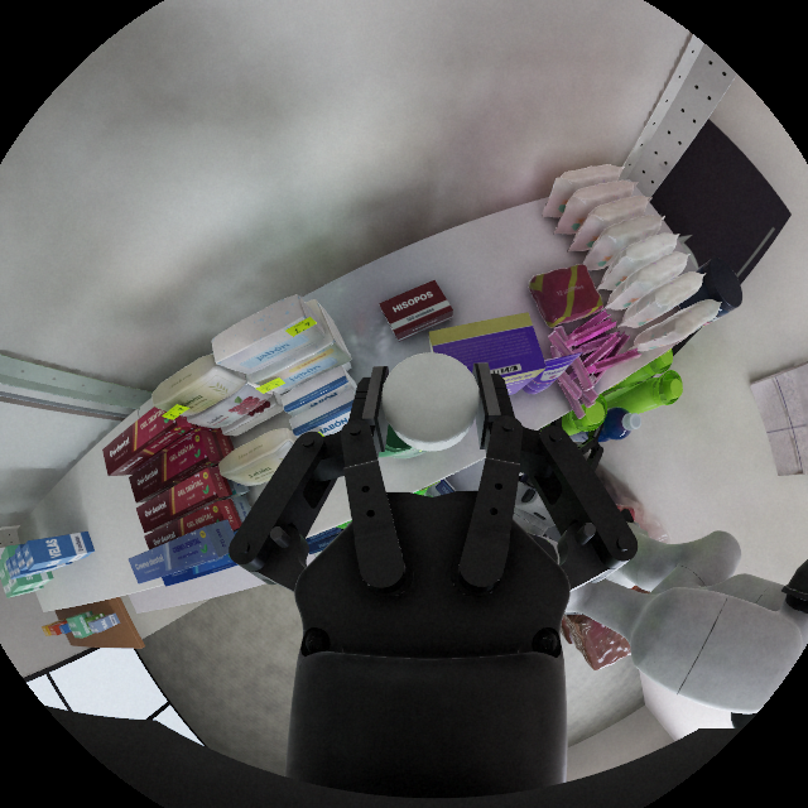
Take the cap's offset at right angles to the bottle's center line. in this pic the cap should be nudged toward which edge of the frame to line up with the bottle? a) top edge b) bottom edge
b

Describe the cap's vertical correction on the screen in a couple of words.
Move it down

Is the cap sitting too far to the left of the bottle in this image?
No

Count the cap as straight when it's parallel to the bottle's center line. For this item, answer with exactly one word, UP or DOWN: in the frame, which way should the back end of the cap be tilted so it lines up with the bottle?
DOWN
